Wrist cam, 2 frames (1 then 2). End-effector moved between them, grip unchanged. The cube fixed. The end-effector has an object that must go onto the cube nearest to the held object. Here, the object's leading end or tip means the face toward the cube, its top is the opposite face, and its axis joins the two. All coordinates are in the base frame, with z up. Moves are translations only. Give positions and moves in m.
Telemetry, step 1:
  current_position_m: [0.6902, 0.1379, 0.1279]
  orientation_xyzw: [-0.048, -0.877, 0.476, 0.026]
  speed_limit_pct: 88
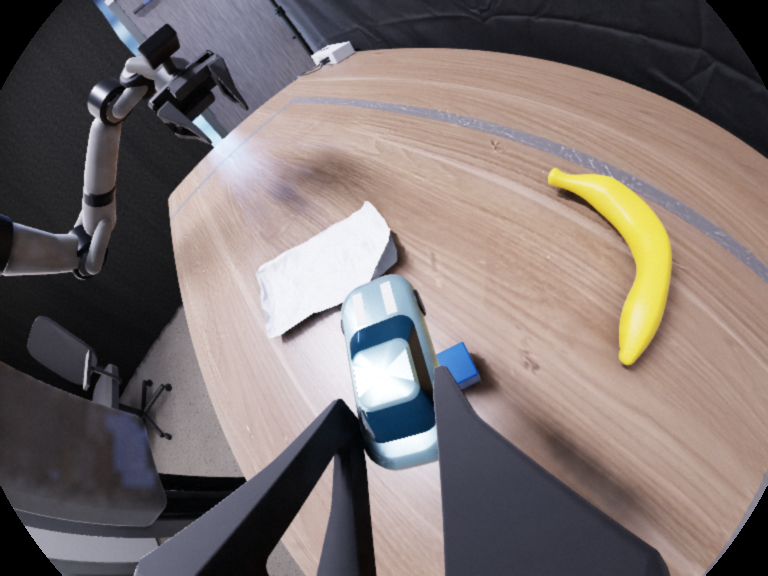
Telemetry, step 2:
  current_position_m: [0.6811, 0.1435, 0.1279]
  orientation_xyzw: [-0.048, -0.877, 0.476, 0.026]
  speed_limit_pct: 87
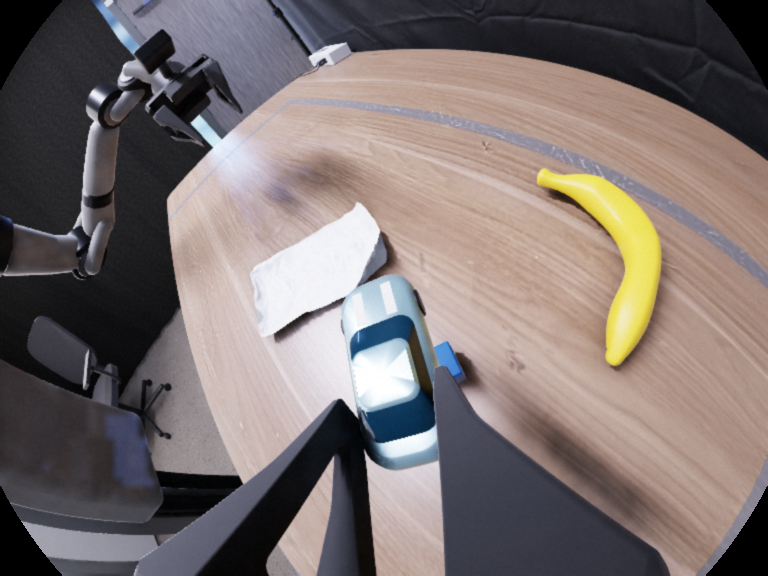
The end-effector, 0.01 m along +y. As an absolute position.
[0.6811, 0.1535, 0.1279]
